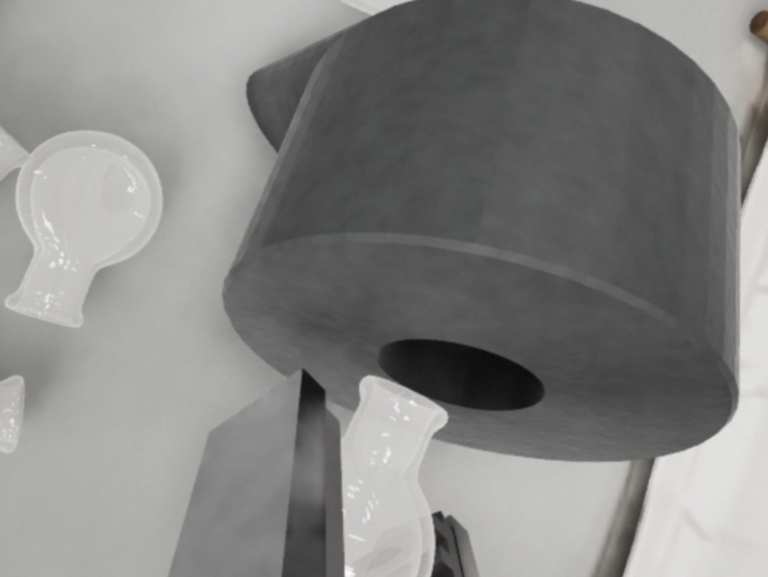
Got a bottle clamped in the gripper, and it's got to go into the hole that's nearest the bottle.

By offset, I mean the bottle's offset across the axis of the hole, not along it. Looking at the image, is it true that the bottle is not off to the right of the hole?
Yes
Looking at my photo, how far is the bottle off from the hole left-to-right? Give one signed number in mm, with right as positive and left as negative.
-5.2 mm
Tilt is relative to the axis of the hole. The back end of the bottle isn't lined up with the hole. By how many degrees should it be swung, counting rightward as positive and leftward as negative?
+10°
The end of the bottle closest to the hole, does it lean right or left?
It leans right.
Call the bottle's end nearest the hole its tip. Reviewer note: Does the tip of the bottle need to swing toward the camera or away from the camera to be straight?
The tip needs to swing 11° away from the camera.
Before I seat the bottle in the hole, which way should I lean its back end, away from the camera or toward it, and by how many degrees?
Toward the camera, by 11 degrees.
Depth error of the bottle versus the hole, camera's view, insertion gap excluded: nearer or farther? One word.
nearer
